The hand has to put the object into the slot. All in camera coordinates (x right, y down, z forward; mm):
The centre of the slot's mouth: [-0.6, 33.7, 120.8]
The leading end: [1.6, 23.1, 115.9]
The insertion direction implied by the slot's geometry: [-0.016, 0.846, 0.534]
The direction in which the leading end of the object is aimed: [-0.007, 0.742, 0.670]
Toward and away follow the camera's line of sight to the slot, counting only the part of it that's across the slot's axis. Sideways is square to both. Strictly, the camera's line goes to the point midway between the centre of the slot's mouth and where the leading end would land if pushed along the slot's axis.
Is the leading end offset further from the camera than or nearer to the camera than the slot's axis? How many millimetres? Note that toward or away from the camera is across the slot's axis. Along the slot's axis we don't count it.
Further, 1.6 mm
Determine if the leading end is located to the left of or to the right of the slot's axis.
Right
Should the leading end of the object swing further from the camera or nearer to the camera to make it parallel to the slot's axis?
Nearer
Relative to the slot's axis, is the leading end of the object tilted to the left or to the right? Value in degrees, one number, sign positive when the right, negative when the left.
0
